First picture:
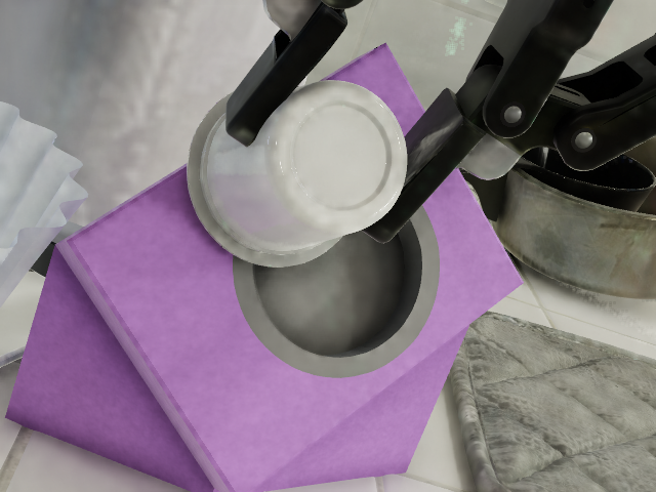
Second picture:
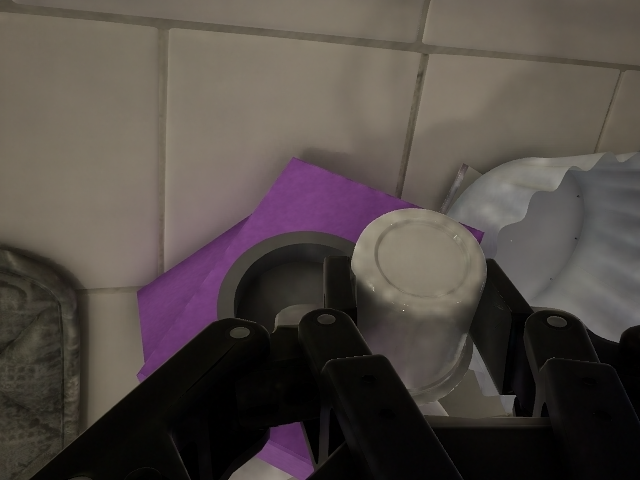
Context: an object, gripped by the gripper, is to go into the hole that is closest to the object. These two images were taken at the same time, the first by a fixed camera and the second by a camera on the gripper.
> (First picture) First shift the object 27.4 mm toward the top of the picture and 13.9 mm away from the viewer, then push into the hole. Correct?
No. That move goes the wrong way. Move the object 27.4 mm toward the bottom of the picture and 13.9 mm away from the viewer. Then guide it straight in.
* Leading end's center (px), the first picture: [276, 174]
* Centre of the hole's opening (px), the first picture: [340, 265]
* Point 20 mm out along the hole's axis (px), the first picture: [369, 263]
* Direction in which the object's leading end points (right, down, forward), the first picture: [-0.38, 0.04, 0.93]
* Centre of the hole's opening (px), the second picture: [308, 303]
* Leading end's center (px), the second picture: [396, 333]
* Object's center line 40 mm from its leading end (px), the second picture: [418, 266]
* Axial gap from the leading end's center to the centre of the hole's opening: 1.2 mm
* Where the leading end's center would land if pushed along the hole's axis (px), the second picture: [395, 335]
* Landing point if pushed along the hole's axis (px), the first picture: [274, 175]

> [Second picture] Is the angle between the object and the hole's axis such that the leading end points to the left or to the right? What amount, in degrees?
Right, 1°

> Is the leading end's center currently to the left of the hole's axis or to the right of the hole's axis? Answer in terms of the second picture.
Right

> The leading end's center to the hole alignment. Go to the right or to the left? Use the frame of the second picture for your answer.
Left
